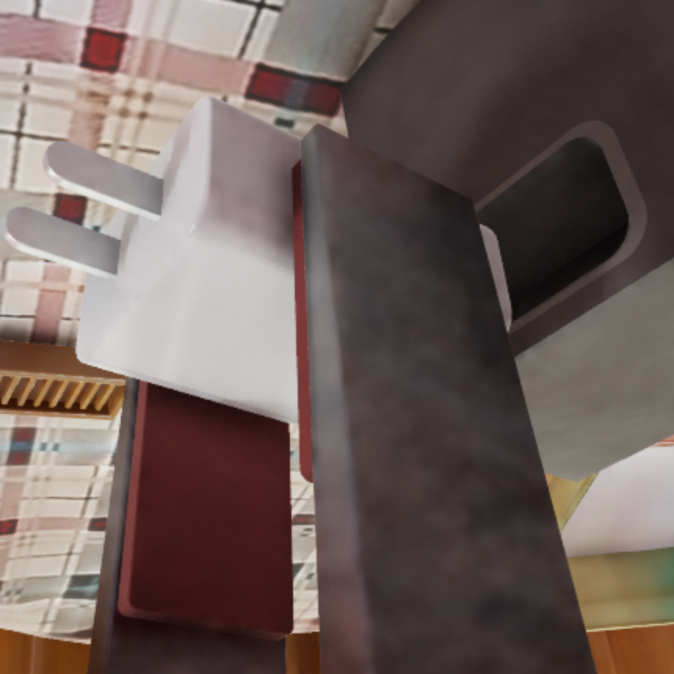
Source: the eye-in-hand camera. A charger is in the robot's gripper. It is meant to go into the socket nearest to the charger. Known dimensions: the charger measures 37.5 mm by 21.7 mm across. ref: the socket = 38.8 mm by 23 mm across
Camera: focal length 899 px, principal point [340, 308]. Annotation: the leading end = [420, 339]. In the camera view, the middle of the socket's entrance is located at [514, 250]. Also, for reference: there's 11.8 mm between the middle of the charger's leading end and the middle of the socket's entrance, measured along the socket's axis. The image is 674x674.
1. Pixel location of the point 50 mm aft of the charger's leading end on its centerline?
[106, 221]
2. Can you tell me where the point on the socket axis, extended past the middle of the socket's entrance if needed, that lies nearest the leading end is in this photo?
[463, 224]
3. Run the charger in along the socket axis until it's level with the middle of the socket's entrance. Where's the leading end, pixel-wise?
[473, 359]
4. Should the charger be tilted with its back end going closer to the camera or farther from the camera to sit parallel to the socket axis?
closer
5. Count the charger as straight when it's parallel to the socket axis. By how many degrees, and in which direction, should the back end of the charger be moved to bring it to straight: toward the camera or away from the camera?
6°, toward the camera
